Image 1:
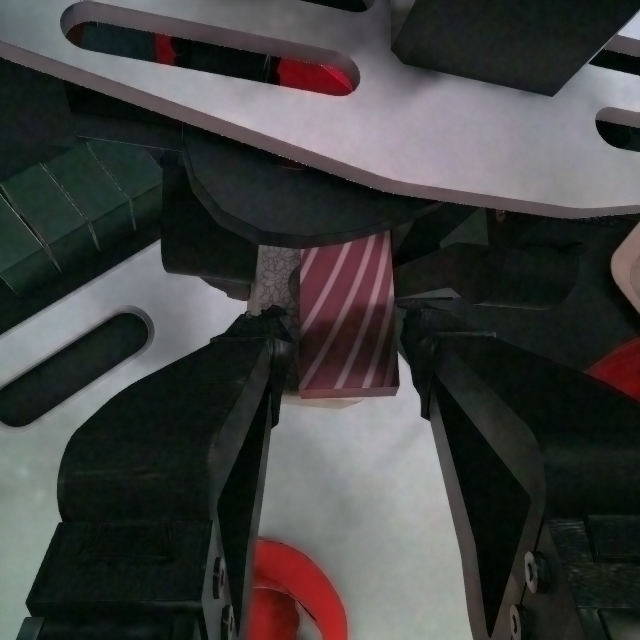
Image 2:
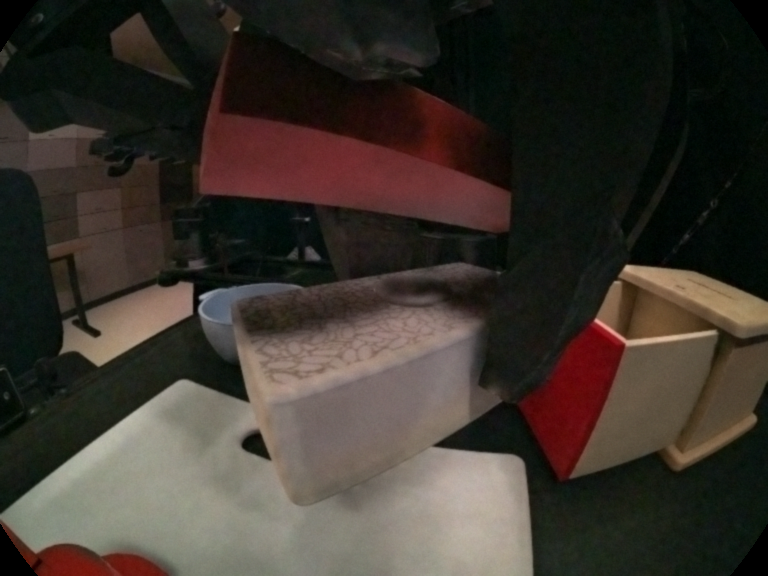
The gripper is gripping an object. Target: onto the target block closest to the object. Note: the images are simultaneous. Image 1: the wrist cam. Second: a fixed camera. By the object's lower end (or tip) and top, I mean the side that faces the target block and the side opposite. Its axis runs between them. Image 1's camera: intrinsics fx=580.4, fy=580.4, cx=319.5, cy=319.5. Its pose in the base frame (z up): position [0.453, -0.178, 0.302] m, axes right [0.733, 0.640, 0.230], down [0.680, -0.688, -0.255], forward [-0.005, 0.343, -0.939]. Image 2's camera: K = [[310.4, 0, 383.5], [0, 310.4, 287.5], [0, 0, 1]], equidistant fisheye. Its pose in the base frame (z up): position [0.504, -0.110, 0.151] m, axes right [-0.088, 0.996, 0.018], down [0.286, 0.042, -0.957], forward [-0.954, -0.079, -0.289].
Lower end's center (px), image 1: [346, 271]
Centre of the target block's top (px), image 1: [314, 284]
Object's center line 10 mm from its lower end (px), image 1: [346, 253]
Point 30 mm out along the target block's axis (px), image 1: [339, 248]
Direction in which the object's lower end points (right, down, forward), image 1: [0.04, 0.40, 0.92]
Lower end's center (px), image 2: [432, 199]
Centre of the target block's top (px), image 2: [414, 283]
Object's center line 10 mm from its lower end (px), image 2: [429, 149]
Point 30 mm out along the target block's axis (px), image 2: [418, 132]
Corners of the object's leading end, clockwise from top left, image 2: [213, 112], [575, 220], [495, 233], [199, 194]
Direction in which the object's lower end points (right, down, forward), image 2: [0.02, 1.00, -0.01]
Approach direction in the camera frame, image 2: [-0.02, 0.96, 0.29]
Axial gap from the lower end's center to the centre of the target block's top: 16.9 mm
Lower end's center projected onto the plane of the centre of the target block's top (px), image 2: [428, 291]
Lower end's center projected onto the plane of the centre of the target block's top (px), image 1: [331, 289]

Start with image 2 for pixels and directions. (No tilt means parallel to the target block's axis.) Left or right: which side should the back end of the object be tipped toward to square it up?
Right

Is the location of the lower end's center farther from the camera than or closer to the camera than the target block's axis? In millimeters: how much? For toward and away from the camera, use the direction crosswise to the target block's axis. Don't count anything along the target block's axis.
4.9 mm closer

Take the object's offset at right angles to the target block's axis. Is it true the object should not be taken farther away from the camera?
No

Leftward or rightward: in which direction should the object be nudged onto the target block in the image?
Leftward

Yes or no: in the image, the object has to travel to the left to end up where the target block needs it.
Yes

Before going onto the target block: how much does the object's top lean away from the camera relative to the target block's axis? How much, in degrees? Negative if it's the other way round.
+17

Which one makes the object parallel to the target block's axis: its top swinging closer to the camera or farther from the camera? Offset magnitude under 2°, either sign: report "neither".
Closer

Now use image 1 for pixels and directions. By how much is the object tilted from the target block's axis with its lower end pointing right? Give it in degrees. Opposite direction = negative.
+15
